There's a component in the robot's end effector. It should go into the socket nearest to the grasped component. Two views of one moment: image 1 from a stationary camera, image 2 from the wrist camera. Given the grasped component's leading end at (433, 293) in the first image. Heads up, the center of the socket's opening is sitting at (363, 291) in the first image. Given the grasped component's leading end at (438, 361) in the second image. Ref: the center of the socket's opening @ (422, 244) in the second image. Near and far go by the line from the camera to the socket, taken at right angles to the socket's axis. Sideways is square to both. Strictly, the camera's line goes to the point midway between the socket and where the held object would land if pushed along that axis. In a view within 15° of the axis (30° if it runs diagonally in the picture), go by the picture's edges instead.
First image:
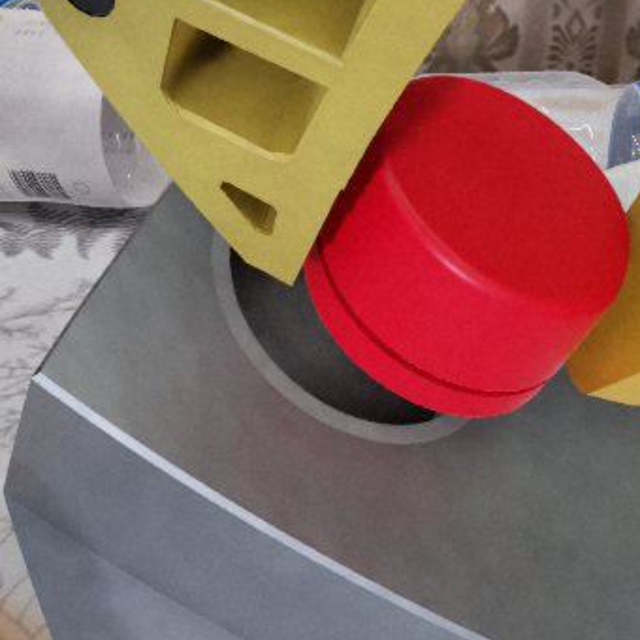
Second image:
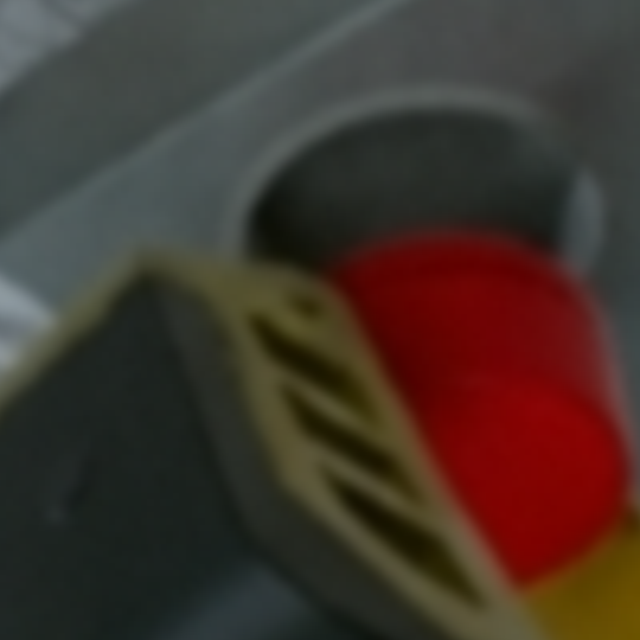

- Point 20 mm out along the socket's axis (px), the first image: (456, 174)
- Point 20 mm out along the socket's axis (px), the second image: (448, 416)
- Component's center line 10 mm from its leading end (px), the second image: (450, 444)
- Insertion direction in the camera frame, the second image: [-0.14, -0.67, 0.73]
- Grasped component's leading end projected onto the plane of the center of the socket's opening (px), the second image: (428, 292)
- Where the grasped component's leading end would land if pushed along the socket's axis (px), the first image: (395, 337)
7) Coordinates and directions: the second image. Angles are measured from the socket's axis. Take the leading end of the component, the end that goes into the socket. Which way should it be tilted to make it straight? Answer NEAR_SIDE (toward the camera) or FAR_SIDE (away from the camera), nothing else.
NEAR_SIDE
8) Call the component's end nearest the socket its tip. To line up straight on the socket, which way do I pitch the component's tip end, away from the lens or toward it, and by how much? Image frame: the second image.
Toward the lens, 4°
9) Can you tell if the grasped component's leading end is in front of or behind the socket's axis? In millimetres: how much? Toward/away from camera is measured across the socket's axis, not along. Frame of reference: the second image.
6 mm behind
